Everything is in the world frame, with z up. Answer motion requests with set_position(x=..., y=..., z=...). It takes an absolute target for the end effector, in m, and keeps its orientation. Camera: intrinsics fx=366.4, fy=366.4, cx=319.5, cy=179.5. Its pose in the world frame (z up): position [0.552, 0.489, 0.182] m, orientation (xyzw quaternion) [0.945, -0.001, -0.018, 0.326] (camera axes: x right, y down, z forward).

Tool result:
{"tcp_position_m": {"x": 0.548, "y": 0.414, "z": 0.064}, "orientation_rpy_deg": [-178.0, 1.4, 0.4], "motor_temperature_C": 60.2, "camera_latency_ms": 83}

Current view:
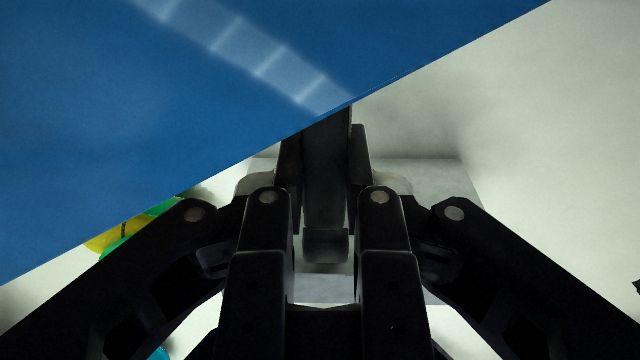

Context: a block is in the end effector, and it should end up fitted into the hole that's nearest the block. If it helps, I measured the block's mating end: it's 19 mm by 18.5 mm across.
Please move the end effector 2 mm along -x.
set_position(x=0.546, y=0.414, z=0.064)
